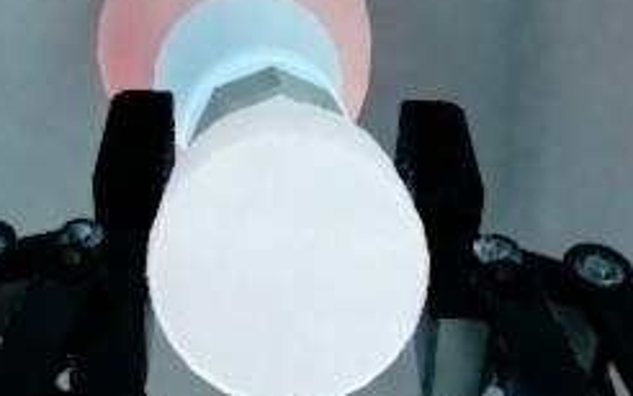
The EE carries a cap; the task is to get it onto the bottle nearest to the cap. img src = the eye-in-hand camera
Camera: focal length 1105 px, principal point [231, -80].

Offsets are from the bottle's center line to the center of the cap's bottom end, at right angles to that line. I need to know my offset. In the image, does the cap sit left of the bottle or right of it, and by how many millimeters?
Left of it, 1 mm
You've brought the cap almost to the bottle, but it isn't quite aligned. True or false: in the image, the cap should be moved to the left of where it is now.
False
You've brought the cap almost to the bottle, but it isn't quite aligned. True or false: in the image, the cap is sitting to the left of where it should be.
True
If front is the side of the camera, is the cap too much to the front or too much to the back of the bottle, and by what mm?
Too much to the front, 1 mm.
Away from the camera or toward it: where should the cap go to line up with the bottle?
Away from it
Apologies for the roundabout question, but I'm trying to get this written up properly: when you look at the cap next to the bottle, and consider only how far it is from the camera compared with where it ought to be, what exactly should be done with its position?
Move it farther from the camera
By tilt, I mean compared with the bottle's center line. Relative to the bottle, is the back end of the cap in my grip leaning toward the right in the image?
No
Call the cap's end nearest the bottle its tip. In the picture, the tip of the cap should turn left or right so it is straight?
left
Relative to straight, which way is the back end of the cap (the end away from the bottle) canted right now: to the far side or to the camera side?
Camera side
